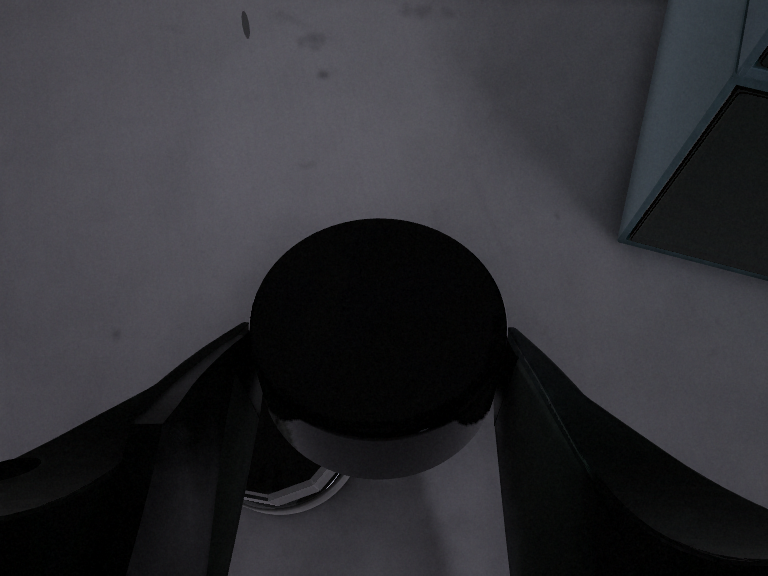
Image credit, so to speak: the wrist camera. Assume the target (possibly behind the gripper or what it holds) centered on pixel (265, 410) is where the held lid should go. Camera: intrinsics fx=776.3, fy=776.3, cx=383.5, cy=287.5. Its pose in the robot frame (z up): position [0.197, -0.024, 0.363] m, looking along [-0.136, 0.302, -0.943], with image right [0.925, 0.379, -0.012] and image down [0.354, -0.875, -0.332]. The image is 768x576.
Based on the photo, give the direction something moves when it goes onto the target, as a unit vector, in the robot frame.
[0.00, 0.00, -1.00]
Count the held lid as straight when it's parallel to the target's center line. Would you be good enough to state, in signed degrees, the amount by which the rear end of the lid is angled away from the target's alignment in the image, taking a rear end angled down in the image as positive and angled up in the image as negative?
-15°
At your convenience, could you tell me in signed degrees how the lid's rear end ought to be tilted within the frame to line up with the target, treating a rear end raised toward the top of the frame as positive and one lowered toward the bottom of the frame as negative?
-15°
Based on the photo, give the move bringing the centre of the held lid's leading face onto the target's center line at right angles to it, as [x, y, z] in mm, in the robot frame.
[-22.7, -13.2, 0.0]
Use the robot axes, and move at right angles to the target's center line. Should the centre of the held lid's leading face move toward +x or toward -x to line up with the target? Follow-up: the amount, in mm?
22.7 mm -x
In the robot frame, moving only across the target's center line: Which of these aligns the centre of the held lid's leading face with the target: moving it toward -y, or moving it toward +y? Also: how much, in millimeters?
13.2 mm -y
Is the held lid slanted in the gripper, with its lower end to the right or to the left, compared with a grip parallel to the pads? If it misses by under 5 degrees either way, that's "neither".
neither
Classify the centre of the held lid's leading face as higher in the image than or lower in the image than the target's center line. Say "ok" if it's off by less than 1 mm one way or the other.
higher
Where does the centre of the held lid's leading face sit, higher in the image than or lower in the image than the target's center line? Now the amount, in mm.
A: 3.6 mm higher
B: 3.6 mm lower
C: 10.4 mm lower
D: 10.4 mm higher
A
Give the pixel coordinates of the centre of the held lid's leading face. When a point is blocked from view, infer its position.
(379, 366)
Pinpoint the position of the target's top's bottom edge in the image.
(261, 500)
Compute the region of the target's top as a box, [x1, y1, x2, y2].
[179, 326, 352, 500]
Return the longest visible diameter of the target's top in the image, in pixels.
177
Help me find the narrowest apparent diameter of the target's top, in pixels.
166
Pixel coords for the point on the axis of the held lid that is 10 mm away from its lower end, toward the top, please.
(378, 340)
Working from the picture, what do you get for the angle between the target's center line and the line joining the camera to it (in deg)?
14
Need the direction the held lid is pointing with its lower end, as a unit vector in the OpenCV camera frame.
[0.00, 0.56, 0.83]
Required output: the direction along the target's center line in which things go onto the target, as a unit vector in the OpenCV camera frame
[0.01, 0.33, 0.94]
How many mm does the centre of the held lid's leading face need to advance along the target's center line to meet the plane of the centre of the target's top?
Unclear when looking along the axis: about 23 to 42 mm. A look from the side would help.
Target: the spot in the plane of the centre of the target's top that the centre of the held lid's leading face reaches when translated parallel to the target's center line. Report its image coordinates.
(381, 394)
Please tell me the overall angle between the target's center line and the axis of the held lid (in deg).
15
